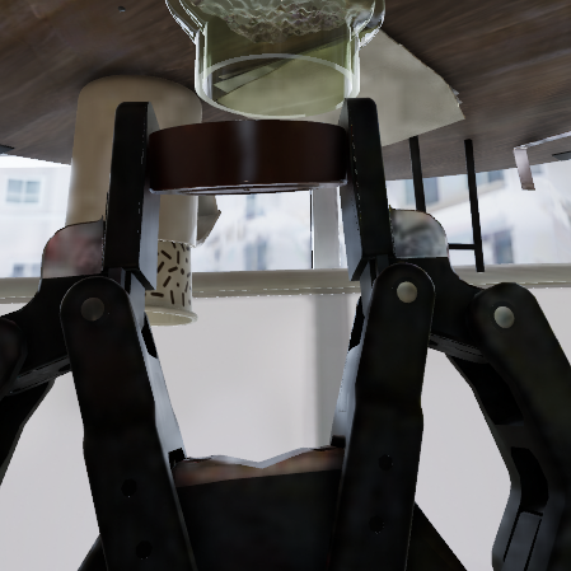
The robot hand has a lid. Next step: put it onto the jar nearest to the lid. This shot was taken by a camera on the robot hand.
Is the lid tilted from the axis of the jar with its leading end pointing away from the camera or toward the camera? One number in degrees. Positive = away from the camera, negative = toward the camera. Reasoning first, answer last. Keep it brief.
If it were straight, the lid would be seen about 71° from end-on
It's seen about 82° from end-on
Its tail end leans 82 - 71 = 11° away from the camera, so its leading end points toward the camera
Answer: -11
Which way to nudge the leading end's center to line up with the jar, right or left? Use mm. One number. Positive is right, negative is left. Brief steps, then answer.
Leading end at (248, 135), jar at (278, 90)
Gap along the axis ≈ 11.2 mm
Pushed straight on, it lands at (249, 90)
Its miss has a component of 28.7 px left
Scale that way ≈ 4.29 px/mm
Offset = 28.7 / 4.29 = 6.7 mm
Answer: 6.7
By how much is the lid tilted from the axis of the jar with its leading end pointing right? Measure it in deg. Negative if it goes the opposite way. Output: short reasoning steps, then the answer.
Leading end at (248, 135)
10 mm back along its center line: (250, 178)
If it were straight, that would be at (247, 177)
The difference has a component of 2.1 px right
At about 4.47 px/mm, that's 2.1 / 4.47 = 0.5 mm
Its tail end leans asin(0.5 / 10) = 3° that way, so its leading end points left
Answer: -3
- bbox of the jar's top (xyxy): [194, 53, 359, 118]
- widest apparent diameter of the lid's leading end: 198 px
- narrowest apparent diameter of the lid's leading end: 27 px
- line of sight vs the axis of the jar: 67 degrees
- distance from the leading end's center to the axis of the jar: 6.7 mm
